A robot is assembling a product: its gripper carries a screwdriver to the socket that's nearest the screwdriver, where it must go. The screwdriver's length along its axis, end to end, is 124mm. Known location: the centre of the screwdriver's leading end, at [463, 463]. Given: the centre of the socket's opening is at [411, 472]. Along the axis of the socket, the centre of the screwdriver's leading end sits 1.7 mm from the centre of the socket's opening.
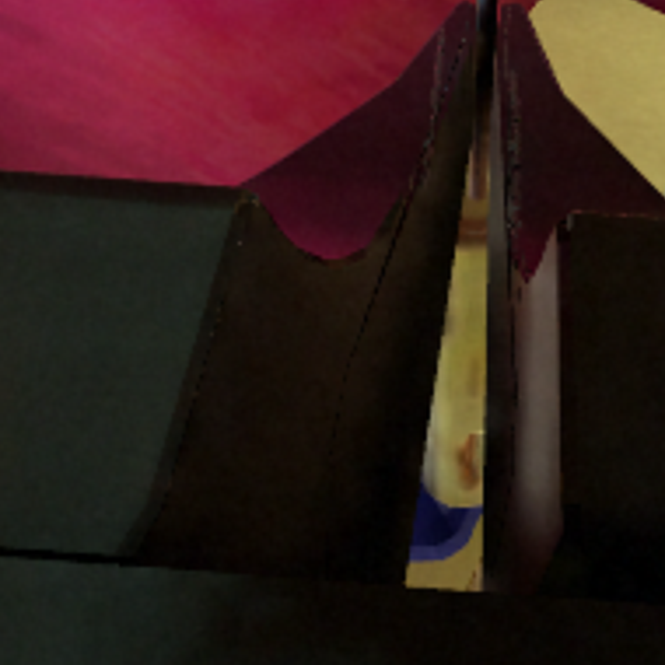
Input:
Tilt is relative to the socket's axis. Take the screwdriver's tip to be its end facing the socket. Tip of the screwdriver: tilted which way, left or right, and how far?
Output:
7° to the right
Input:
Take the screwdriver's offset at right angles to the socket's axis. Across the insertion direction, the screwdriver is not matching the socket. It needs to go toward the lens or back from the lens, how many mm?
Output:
Toward the lens, 2.9 mm.
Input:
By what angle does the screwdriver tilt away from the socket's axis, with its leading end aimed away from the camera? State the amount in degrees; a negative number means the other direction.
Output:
-9
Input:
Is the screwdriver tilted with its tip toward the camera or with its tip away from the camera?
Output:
It's tilted 9° with its tip toward the camera.
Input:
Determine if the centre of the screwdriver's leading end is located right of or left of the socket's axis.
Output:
Right
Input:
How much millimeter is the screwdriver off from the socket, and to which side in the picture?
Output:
8.8 mm to the right
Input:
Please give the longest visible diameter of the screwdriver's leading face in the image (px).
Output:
96 px
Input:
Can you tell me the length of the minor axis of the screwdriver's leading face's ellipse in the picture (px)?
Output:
91 px
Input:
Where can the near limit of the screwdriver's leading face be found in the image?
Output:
[452, 511]
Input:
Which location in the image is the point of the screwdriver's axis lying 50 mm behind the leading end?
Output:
[473, 271]
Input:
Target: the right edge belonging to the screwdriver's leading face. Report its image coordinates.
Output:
[511, 472]
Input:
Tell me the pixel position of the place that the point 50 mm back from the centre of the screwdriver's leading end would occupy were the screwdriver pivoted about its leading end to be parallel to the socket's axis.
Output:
[501, 323]
